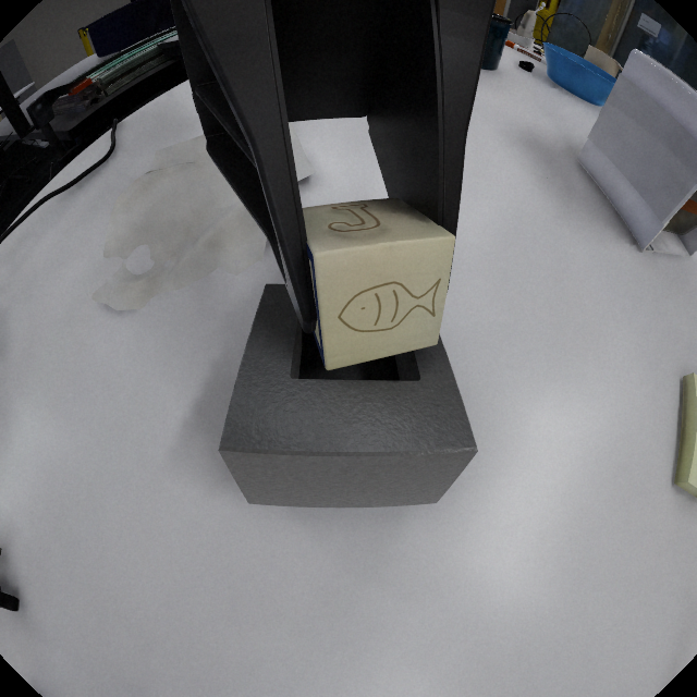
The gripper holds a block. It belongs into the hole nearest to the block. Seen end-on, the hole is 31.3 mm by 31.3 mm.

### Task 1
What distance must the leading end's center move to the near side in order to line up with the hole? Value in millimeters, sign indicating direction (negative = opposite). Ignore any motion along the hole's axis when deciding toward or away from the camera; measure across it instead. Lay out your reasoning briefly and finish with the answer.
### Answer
Leading end at (365,322), hole at (353,336)
Gap along the axis ≈ 2.9 mm
Pushed straight in, it lands at (364,330)
Its miss has a component of 6.6 px to the far side
Scale that way ≈ 2.35 px/mm
Offset = 6.6 / 2.35 = 2.8 mm
=> 2.8

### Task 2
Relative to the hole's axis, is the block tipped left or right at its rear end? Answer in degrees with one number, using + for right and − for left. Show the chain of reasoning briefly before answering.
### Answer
Leading end at (365,322)
20 mm back along its center line: (365,255)
If it were straight, that would be at (373,255)
The difference has a component of 8.0 px left
At about 4.3 px/mm, that's 8.0 / 4.3 = 1.9 mm
Its rear end leans asin(1.9 / 20) = 5° that way, so its leading end points right
=> -5

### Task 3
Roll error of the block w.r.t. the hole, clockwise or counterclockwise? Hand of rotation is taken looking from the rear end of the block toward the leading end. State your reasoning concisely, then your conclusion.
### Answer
Across its leading end, its midline runs from (312,333) to (414,312)
Matched to the hole, that would run from (311,325) to (418,320)
So it's rolled about 15° counterclockwise
=> counterclockwise
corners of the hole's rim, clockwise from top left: (300,301), (401,305), (421,380), (289,378)
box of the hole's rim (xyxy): [289, 301, 421, 380]
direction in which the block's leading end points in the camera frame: [0.03, 0.74, 0.67]
